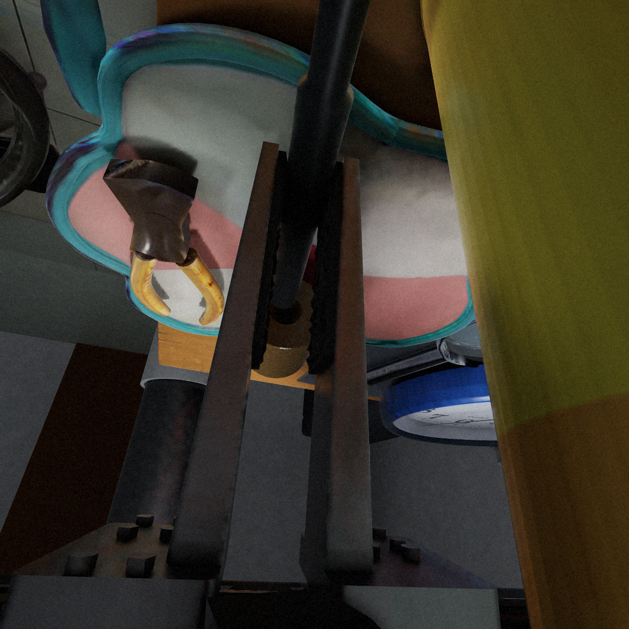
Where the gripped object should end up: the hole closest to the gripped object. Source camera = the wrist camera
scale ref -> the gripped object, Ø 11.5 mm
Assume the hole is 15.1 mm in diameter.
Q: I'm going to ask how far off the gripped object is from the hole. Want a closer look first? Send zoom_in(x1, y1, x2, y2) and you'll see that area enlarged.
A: zoom_in(210, 200, 340, 330)
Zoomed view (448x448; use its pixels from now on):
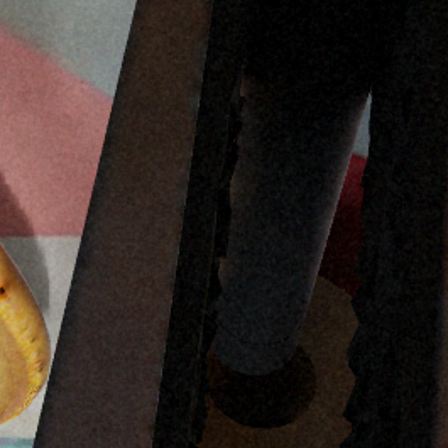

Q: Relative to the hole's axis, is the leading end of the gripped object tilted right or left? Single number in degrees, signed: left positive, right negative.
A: -1

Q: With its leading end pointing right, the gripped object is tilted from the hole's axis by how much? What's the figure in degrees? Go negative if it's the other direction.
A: +1

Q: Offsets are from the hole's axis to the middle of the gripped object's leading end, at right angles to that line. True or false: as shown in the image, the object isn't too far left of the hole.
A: False

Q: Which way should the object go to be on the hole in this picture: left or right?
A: right

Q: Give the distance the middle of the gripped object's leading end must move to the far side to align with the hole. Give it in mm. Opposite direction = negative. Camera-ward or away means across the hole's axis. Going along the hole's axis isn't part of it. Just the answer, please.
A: -1.5

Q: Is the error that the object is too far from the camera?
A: Yes

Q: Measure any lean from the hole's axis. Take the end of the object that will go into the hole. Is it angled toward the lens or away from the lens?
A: Away from the lens

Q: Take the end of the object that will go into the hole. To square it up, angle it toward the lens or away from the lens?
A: Toward the lens

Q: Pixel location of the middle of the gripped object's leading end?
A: [253, 335]

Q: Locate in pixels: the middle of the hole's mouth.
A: [261, 377]

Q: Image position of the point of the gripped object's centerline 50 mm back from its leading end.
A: [300, 109]

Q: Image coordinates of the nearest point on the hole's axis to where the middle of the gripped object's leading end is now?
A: [269, 350]

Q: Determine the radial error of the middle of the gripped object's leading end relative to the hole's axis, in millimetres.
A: 2.9 mm
